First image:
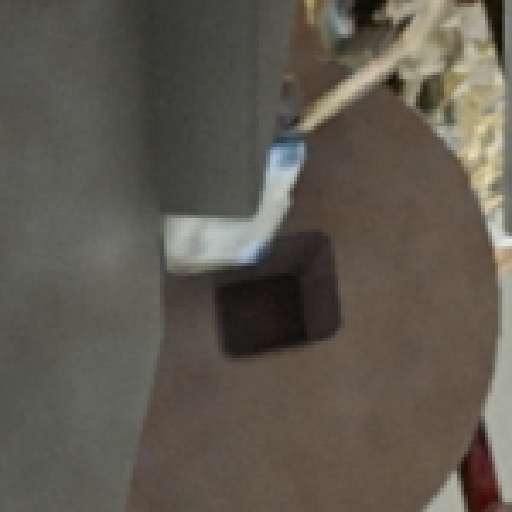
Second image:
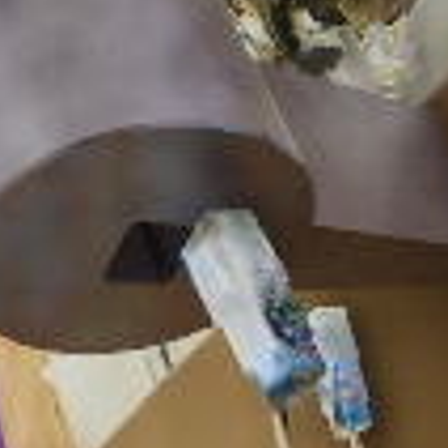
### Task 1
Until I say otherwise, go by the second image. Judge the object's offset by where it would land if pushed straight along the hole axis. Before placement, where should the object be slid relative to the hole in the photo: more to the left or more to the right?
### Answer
It should be slid more to the left.

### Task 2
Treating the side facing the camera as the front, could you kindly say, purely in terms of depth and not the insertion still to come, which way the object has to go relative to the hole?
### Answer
Toward the back

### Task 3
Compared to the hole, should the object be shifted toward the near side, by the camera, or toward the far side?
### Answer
Toward the far side, 0.8 mm.

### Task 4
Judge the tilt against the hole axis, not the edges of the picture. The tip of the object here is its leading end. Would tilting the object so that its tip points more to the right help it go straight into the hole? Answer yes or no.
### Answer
yes

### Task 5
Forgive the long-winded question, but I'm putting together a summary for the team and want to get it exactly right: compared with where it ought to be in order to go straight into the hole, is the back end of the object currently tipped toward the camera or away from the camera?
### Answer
Away

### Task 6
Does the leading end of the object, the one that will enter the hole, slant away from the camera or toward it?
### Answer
toward

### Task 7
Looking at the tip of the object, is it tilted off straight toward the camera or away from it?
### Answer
Toward
